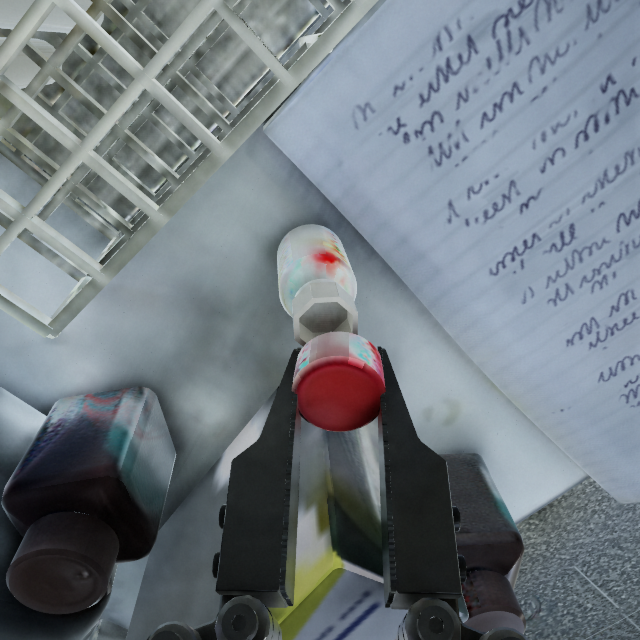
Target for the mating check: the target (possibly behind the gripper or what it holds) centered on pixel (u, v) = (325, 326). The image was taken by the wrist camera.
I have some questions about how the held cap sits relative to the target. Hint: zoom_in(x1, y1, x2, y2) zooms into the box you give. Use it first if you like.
zoom_in(250, 270, 430, 450)
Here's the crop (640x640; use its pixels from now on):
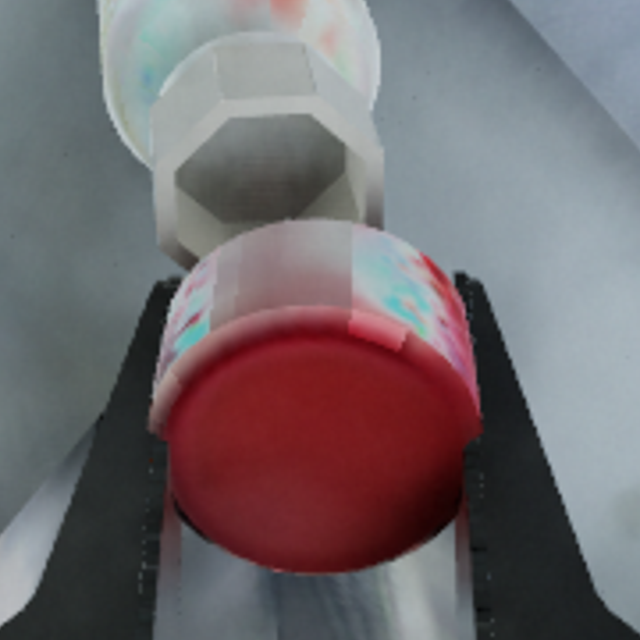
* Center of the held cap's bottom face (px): (318, 348)
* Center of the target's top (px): (269, 200)
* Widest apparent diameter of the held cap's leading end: 310 px
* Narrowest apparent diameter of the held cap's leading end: 257 px
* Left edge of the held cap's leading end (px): (166, 369)
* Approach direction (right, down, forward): [-0.09, -0.45, 0.89]
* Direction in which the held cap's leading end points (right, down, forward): [0.05, -0.49, 0.87]
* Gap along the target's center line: 4.6 mm
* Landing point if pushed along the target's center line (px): (310, 316)
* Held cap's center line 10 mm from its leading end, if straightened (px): (335, 425)

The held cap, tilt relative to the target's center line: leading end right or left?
Right

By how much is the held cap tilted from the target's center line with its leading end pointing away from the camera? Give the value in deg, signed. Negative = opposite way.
-1

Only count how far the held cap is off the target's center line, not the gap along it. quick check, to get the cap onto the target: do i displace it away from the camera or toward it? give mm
toward the camera, 10.5 mm

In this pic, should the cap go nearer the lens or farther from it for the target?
Nearer

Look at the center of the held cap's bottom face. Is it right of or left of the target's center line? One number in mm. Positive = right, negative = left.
1.1

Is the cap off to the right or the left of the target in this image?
The right
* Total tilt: 9 degrees
